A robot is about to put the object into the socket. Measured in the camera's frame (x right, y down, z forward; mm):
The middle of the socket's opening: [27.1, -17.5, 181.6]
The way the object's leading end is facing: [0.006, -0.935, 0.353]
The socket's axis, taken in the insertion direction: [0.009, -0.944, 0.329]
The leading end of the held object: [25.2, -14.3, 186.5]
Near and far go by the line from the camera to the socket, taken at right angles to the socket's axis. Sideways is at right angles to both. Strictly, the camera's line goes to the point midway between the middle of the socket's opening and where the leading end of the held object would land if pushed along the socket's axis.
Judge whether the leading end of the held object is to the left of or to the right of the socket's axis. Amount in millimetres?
2.8 mm left
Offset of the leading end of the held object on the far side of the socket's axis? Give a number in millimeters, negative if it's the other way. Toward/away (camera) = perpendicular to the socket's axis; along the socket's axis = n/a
5.3
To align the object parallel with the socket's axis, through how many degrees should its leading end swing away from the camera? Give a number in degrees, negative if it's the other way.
-1
